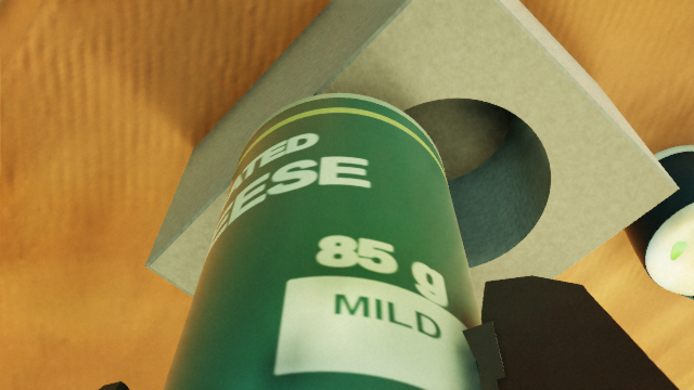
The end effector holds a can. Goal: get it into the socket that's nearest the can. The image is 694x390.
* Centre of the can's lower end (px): [340, 190]
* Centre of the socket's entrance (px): [449, 191]
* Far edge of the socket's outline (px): [454, 270]
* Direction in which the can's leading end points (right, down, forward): [0.01, -0.48, 0.88]
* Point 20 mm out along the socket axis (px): [462, 248]
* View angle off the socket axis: 32°
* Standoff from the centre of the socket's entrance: 7 mm
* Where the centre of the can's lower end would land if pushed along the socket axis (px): [340, 173]
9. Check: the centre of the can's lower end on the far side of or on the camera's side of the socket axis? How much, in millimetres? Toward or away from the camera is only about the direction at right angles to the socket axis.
7 mm to the camera's side
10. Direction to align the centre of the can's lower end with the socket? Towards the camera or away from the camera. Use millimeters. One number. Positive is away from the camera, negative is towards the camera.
7
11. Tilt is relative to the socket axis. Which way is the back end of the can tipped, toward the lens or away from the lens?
Toward the lens
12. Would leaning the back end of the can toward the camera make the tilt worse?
Yes
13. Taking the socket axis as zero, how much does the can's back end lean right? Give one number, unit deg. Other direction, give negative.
0
